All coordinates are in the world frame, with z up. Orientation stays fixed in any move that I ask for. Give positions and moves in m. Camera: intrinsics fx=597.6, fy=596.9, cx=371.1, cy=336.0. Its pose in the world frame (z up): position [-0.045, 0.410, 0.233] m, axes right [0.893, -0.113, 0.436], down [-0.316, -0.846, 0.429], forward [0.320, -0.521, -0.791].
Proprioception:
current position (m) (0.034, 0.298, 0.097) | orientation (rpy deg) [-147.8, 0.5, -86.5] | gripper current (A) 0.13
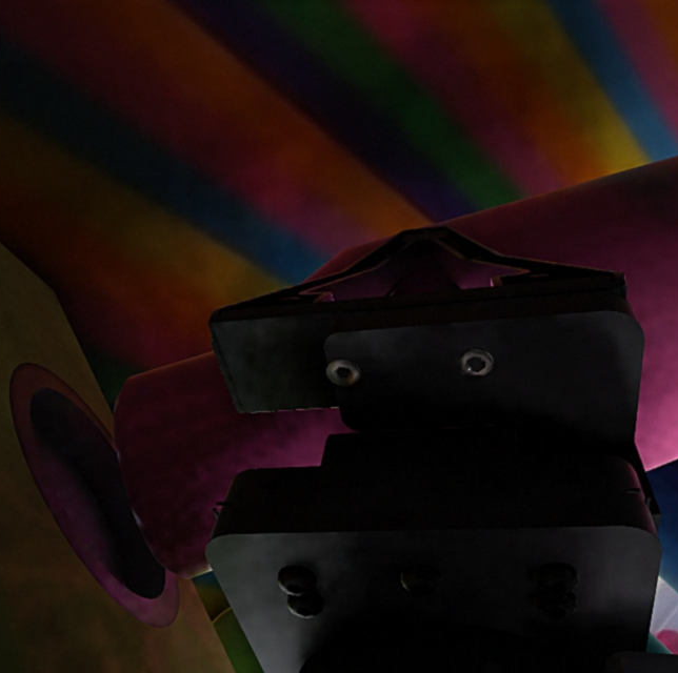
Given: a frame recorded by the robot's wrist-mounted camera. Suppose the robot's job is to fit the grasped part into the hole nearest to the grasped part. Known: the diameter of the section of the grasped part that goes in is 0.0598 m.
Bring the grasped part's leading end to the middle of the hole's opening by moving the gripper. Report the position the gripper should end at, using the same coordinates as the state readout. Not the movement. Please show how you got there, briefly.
Now at (0.034, 0.298, 0.097)
Move by (-0.009, 0.012, 0.012)
x: 0.034 - 0.009 = 0.025
y: 0.298 + 0.012 = 0.310
z: 0.097 + 0.012 = 0.109
Answer: (0.025, 0.310, 0.109)
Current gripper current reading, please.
0.13 A
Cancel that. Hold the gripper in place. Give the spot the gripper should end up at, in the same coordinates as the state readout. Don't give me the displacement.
(0.034, 0.298, 0.097)
